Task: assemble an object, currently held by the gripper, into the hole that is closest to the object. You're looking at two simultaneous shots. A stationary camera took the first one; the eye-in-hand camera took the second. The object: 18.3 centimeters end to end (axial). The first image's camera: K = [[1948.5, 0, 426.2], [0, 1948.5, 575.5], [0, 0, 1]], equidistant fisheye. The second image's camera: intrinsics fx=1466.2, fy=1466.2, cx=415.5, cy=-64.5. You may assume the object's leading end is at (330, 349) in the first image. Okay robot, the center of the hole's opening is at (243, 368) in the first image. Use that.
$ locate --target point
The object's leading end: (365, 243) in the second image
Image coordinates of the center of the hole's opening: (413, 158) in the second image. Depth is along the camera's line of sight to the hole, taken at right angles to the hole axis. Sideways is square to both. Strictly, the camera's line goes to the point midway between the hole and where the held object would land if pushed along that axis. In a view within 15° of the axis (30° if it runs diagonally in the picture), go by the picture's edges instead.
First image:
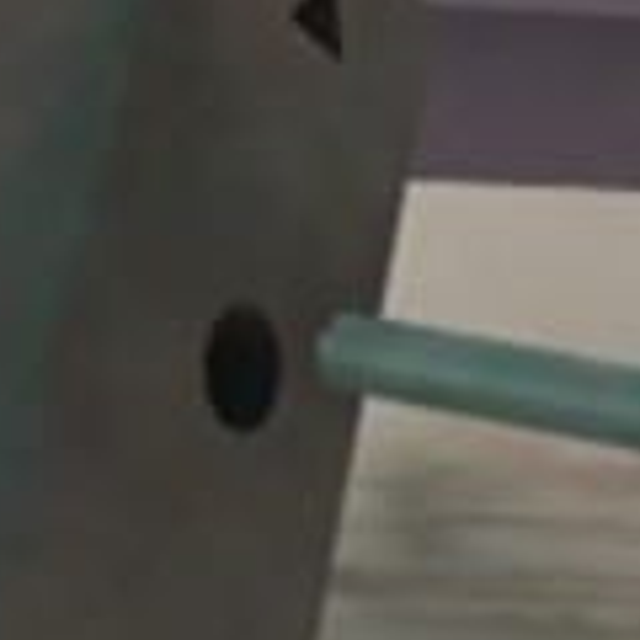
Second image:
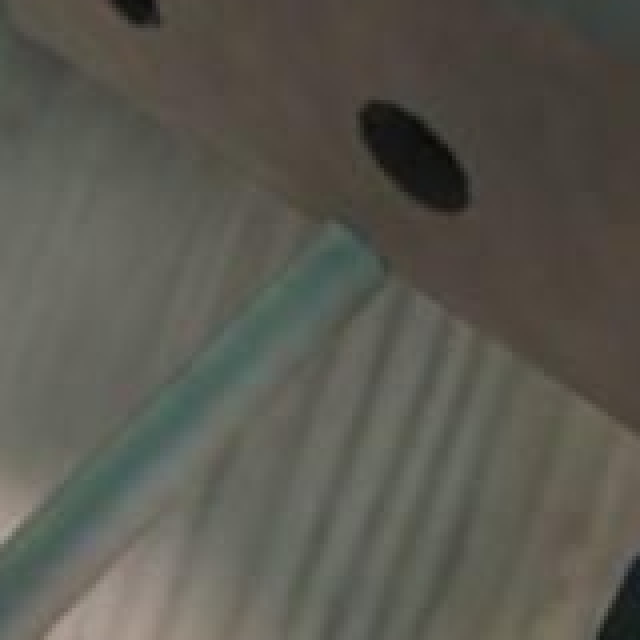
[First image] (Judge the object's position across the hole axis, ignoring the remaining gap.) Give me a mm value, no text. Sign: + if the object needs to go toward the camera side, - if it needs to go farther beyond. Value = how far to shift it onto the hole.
1.2
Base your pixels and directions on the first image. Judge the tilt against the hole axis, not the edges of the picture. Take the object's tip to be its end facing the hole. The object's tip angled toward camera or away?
toward
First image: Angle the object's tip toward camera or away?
away
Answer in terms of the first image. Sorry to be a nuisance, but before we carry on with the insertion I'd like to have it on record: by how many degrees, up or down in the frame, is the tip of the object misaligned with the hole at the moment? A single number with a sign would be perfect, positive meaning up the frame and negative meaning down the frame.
+10°
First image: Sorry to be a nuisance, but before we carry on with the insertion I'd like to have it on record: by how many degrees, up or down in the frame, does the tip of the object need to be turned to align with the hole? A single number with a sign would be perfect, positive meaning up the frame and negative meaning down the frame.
-10°
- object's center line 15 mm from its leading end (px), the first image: (501, 381)
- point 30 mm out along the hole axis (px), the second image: (119, 452)
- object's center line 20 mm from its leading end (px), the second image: (159, 451)
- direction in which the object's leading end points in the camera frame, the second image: [0.69, -0.64, 0.33]
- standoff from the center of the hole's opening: 7.8 mm
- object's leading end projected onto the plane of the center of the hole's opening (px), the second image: (432, 174)
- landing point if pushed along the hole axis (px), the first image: (252, 349)
